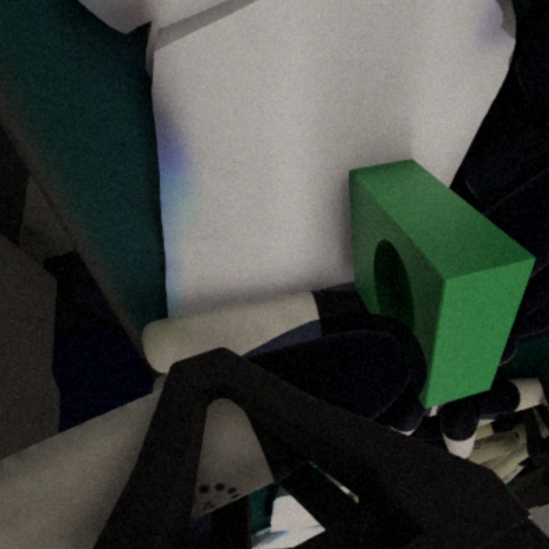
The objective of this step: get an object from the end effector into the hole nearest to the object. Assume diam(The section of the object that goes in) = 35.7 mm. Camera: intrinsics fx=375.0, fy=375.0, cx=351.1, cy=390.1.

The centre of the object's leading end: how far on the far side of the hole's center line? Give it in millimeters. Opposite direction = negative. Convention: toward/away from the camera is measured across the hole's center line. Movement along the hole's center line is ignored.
-21.0
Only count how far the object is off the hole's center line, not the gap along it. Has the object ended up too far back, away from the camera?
No
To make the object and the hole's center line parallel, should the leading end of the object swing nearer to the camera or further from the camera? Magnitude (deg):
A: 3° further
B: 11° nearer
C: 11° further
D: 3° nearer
B
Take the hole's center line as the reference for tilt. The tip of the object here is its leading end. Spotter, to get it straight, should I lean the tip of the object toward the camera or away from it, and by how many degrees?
Toward the camera, 11°
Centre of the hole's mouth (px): (391, 295)
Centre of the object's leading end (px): (405, 353)
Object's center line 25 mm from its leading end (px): (340, 382)
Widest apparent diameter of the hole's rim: 109 px
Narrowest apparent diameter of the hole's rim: 35 px
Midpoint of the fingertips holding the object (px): (222, 399)
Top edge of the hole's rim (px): (379, 241)
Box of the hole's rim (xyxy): [373, 239, 413, 346]
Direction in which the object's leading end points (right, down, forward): [0.86, -0.39, 0.32]
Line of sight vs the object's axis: 62°
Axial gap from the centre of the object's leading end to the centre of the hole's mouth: 6.9 mm
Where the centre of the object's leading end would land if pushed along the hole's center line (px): (424, 348)
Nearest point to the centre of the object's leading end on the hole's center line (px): (375, 299)
